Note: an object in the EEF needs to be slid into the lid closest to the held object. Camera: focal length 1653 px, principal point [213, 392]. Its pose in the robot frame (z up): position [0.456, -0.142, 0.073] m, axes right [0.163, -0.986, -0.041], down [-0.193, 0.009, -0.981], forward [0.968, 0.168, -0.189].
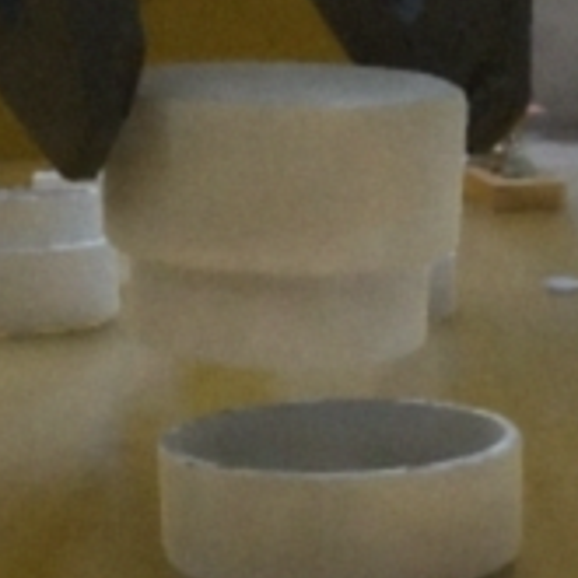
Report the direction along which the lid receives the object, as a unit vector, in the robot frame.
[0.00, 0.00, -1.00]
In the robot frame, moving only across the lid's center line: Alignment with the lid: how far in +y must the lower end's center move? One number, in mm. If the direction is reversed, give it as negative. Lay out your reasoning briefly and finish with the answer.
Move right ≈ 5.5 mm, along [0.11, -0.99, 0.00]
Move away from the camera ≈ -8.4 mm, along [0.99, 0.11, 0.00]
y: 5.5 × -0.99 + -8.4 × 0.11 = -6.4 mm
Answer: -6.4
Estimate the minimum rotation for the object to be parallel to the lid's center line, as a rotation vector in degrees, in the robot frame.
[-4, 5, 0]
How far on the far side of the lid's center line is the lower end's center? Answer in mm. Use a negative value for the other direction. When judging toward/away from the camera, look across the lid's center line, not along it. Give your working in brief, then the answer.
Lower end at [276, 329], lid at [337, 433]
Gap along the axis ≈ 8.7 mm
Pushed straight in, it lands at [279, 416]
Its miss has a component of 18.3 px away from the camera
Scale that way ≈ 2.19 px/mm
Offset = 18.3 / 2.19 = 8.4 mm
Answer: +8.4
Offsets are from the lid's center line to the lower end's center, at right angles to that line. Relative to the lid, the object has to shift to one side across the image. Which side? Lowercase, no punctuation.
right
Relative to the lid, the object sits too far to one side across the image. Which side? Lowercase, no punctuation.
left
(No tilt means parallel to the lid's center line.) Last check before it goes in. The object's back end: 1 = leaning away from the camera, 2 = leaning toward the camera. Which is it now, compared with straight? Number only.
2
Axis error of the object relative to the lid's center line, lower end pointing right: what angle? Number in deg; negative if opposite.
-4
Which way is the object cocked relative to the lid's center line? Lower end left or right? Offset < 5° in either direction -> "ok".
ok
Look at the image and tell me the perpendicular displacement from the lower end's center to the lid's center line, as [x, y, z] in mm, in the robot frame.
[-7.7, -6.4, 0.0]
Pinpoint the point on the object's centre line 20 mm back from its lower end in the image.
[283, 123]
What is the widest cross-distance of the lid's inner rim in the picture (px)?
332 px
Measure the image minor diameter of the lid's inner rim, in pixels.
72 px
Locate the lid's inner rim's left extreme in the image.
[171, 437]
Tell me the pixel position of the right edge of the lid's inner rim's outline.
[505, 428]
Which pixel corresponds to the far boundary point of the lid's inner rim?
[334, 400]
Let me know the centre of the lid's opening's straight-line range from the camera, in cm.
15.5 cm
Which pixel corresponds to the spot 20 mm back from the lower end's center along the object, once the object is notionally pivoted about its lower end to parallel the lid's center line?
[269, 121]
